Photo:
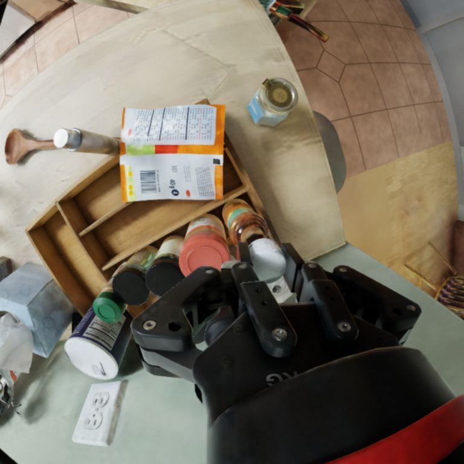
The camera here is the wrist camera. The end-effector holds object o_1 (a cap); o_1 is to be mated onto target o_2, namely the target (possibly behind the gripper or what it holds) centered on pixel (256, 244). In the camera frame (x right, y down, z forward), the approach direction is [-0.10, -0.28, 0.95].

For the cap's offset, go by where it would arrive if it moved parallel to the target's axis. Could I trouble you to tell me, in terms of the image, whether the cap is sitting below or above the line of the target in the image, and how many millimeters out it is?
Above, 2.8 mm
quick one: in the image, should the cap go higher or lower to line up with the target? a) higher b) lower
b
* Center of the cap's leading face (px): (263, 256)
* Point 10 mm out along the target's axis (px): (258, 248)
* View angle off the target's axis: 23°
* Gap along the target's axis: 35.4 mm
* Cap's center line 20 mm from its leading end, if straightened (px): (269, 267)
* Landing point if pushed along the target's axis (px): (254, 241)
